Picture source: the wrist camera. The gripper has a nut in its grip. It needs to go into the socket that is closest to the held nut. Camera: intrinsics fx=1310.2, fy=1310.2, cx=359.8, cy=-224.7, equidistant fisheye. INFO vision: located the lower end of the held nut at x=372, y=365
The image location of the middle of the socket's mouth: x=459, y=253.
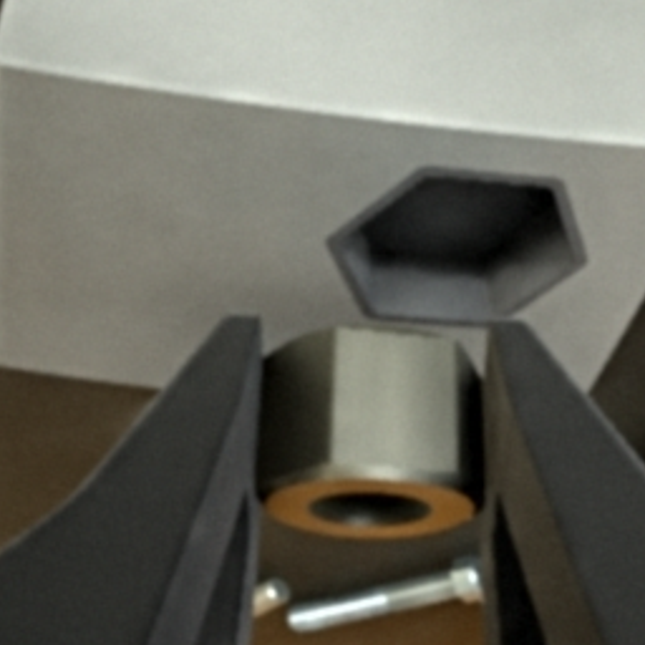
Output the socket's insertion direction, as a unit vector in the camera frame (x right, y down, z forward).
[-0.05, -0.49, 0.87]
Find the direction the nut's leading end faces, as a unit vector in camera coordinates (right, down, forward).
[0.02, -0.65, 0.76]
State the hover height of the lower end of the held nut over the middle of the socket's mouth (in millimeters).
8 mm
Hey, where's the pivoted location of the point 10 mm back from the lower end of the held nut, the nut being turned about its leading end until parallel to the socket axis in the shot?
x=380, y=463
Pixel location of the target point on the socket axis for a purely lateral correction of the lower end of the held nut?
x=470, y=328
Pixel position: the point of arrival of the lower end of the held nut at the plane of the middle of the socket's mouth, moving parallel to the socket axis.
x=367, y=290
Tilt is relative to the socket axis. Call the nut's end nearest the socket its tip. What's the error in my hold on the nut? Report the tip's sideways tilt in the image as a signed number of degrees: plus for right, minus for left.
5.4°
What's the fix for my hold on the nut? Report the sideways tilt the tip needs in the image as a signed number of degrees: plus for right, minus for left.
-5.4°
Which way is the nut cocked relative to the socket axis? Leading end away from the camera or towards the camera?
Towards
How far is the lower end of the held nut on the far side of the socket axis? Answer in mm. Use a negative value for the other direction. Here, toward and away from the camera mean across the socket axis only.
4
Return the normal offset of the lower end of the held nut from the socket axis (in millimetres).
9 mm
